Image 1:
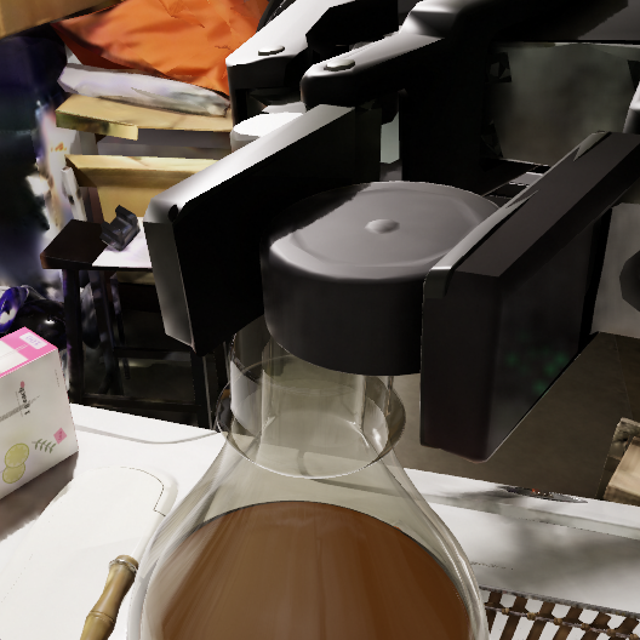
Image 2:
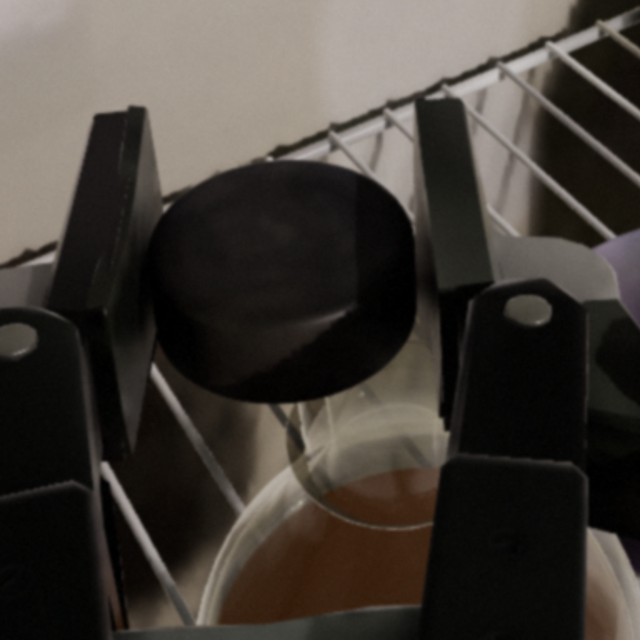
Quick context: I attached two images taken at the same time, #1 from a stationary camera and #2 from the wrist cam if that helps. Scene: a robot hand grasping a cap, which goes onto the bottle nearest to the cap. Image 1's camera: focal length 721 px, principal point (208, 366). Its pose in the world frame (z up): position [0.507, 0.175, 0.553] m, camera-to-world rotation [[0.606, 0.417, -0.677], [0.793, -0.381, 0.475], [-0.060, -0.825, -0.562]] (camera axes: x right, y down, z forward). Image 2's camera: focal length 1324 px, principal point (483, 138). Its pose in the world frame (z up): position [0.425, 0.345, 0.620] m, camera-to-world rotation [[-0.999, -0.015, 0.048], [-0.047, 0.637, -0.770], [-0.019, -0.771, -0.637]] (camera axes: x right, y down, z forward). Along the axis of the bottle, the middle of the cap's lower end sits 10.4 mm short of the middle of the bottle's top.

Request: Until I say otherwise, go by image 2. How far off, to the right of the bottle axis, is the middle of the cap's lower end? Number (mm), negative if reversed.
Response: -12
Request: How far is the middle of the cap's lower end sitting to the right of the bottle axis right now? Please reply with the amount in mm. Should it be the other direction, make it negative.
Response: -12
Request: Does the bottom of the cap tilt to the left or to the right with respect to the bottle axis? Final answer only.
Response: left
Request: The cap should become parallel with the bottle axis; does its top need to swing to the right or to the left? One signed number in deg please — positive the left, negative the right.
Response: 3
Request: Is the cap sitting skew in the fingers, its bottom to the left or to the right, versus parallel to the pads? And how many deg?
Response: 0°
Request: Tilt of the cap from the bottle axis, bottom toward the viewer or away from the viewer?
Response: toward
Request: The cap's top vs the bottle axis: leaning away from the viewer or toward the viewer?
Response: away
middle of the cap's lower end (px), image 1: (382, 308)
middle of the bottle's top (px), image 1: (310, 342)
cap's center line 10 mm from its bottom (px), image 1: (382, 237)
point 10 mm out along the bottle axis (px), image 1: (312, 282)
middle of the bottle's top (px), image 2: (394, 363)
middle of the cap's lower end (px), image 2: (287, 309)
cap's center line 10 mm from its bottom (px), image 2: (282, 244)
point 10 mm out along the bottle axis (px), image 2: (389, 307)
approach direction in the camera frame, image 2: [0.02, 0.77, 0.64]
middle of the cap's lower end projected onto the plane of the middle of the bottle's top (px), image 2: (297, 367)
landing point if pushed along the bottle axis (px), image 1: (376, 374)
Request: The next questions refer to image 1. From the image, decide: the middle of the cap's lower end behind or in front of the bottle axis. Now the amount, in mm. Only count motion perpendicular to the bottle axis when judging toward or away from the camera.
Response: in front, 7 mm
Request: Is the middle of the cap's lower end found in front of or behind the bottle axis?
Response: in front
